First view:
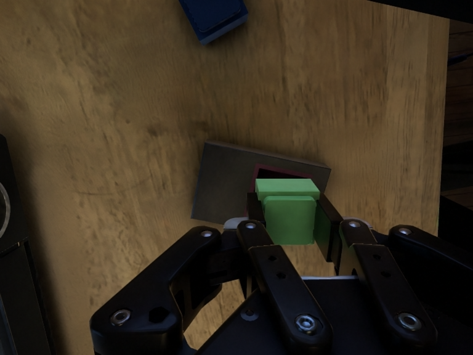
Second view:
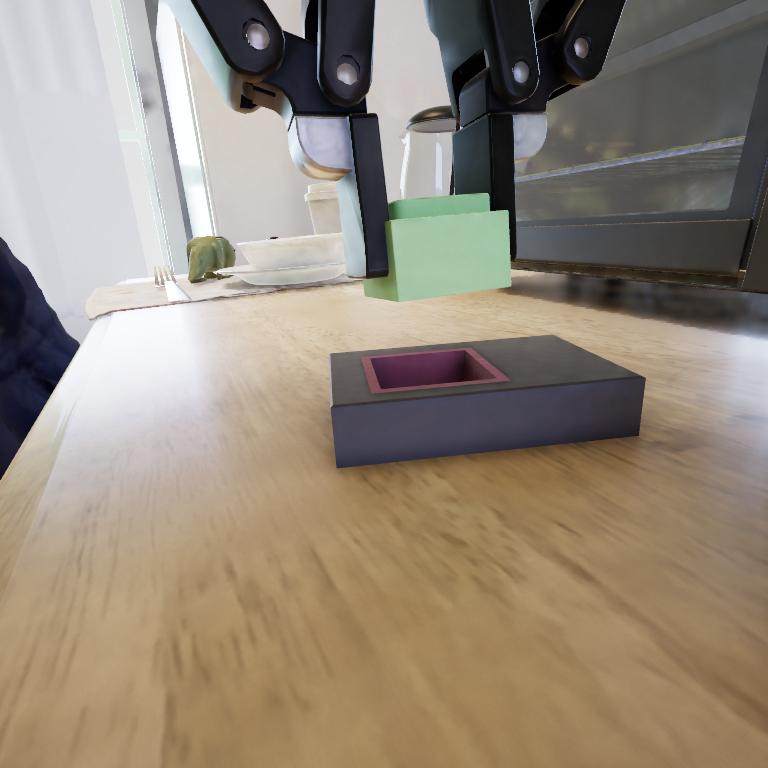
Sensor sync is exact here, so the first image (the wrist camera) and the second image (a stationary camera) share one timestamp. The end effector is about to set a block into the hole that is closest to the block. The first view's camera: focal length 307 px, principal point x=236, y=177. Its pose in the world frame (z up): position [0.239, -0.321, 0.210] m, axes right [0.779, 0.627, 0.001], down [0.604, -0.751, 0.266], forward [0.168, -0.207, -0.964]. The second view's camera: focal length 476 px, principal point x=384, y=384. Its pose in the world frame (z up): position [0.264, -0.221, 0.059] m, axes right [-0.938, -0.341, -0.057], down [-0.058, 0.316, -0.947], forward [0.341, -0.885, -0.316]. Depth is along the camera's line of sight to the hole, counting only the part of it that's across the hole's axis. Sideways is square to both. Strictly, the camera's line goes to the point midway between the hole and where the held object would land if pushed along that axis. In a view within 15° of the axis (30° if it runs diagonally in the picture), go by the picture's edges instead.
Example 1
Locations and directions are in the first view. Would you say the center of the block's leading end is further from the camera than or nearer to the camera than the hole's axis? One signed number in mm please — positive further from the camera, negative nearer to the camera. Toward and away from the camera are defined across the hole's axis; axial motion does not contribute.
-3.2

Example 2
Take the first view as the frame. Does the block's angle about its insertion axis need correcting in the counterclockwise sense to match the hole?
No.

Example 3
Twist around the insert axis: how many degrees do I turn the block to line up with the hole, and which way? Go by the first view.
11°, clockwise

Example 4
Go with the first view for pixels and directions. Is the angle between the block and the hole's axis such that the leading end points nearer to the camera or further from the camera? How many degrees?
4° nearer

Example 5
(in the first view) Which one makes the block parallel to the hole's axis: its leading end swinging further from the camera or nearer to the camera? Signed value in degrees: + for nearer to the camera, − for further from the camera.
-4
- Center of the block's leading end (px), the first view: x=281, y=203
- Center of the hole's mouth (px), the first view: x=277, y=196
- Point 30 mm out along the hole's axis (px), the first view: x=284, y=213
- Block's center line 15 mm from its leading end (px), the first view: x=286, y=215
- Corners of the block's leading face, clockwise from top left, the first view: x=255, y=178, x=310, y=178, x=305, y=227, x=253, y=227
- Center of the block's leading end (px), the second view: x=432, y=292
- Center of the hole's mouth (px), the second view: x=427, y=367
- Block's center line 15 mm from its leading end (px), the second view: x=428, y=237
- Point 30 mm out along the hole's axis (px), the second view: x=424, y=266
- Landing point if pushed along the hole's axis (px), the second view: x=434, y=369
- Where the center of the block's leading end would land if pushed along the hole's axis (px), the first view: x=276, y=191

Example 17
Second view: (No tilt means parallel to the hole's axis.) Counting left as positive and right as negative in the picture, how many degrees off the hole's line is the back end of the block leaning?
3°
